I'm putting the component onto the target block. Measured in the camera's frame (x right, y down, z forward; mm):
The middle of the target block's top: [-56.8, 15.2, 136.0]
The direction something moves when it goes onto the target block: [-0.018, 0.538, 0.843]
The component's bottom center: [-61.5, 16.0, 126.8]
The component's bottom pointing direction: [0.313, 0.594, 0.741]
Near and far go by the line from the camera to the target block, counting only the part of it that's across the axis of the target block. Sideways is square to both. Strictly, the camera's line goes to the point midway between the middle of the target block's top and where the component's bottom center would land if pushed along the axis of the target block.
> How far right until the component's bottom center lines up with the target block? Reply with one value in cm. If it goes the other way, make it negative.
0.74

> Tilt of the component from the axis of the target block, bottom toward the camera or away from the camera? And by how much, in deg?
toward, 18°

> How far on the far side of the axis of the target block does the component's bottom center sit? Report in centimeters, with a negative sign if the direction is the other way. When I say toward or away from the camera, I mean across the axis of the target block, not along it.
-0.05

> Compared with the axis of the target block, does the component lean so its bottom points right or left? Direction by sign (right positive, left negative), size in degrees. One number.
9
